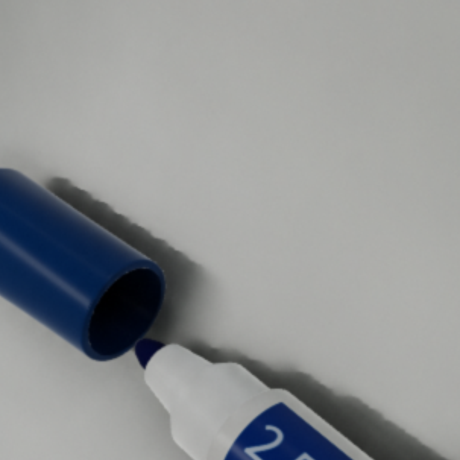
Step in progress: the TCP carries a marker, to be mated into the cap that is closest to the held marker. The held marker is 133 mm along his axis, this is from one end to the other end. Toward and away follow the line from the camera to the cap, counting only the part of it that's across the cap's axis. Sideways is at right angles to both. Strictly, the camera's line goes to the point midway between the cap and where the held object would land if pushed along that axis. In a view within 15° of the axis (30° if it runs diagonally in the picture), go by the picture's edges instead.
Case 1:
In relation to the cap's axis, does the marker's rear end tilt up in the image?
No
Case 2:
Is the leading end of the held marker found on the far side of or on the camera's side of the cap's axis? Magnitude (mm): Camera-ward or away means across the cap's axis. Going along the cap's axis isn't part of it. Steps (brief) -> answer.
Leading end at [138, 342], cap at [126, 312]
Gap along the axis ≈ 3.7 mm
Pushed straight in, it lands at [120, 330]
Its miss has a component of 5.6 px away from the camera
Scale that way ≈ 3.91 px/mm
Offset = 5.6 / 3.91 = 1.4 mm
=> Far side, 1.4 mm
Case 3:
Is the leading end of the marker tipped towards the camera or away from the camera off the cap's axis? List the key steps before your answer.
Leading end at [138, 342]
20 mm back along its center line: [230, 422]
If it were straight, that would be at [243, 415]
The difference has a component of 6.1 px towards the camera
At about 3.4 px/mm, that's 6.1 / 3.4 = 1.8 mm
Its rear end leans asin(1.8 / 20) = 5° that way, so its leading end points away from the camera
=> Away
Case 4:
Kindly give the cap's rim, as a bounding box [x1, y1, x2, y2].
[89, 268, 161, 354]
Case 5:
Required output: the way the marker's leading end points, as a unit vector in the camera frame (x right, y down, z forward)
[-0.69, -0.44, 0.58]
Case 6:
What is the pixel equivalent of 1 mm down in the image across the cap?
7.2
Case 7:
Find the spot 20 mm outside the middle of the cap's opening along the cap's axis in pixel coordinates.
[229, 382]
